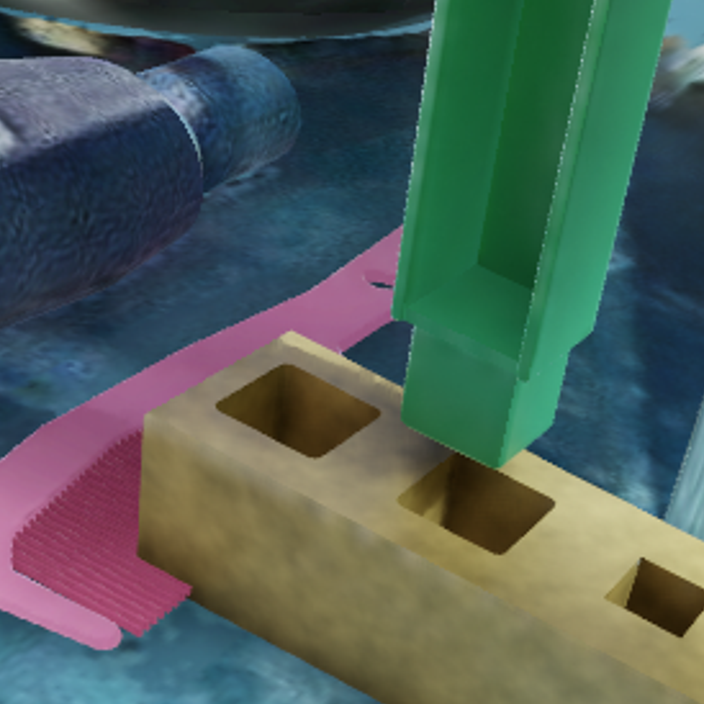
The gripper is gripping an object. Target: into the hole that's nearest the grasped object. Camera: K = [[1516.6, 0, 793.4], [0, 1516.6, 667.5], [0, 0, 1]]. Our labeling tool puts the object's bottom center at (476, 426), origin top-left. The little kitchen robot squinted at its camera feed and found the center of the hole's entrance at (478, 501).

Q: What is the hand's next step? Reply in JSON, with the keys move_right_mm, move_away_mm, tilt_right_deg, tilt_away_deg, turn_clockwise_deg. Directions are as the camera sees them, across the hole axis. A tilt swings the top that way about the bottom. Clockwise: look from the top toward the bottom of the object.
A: {"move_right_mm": 2.5, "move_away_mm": -9.9, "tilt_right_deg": 1, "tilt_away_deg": 0, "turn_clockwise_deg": 0}
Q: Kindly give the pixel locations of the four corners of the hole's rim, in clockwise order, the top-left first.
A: (392, 501), (457, 449), (560, 502), (500, 557)
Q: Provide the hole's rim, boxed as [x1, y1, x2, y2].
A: [392, 449, 560, 557]
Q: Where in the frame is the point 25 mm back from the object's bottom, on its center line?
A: (506, 274)
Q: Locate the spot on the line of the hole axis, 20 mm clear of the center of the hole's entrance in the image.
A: (504, 385)
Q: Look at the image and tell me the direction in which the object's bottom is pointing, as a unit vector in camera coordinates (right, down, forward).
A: [-0.29, 0.72, 0.63]
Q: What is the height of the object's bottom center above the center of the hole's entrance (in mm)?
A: 5.8
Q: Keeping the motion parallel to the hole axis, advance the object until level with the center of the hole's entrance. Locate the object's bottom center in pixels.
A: (469, 458)
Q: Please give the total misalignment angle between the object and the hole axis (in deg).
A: 1
